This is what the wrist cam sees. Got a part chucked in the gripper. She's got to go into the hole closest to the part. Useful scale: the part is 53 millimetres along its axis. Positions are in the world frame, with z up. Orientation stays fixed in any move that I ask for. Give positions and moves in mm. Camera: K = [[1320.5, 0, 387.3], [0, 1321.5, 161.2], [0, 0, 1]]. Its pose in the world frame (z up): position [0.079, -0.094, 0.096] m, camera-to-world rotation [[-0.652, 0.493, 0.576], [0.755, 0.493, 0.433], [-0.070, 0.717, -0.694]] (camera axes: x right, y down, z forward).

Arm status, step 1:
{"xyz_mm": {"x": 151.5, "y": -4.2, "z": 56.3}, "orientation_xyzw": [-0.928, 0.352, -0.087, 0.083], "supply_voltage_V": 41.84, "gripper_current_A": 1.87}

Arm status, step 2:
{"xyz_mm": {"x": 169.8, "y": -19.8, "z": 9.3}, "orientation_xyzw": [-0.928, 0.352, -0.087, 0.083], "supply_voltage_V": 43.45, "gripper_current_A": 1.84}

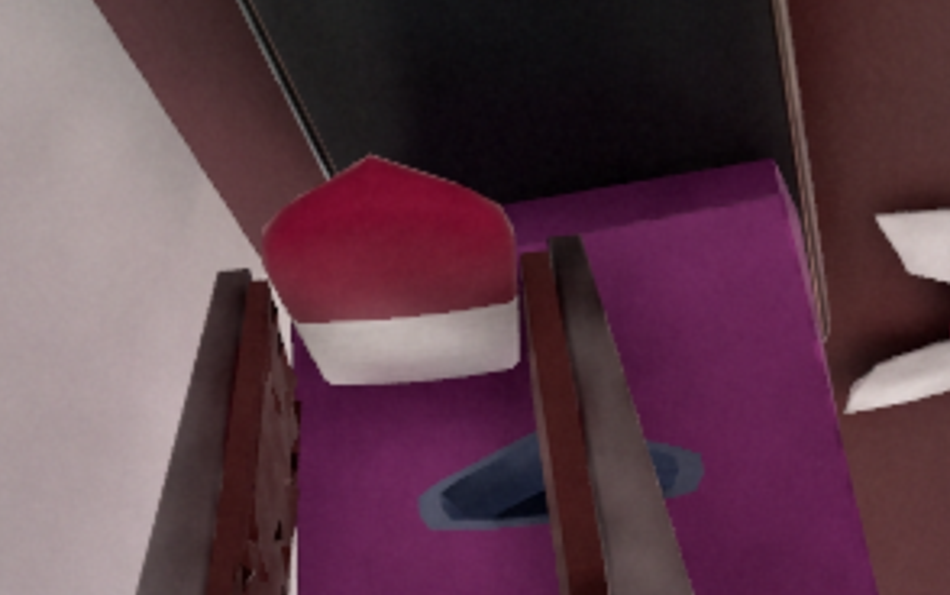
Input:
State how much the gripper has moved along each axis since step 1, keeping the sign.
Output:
{"x": 18.3, "y": -15.6, "z": -47.0}

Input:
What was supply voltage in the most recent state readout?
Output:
43.45 V
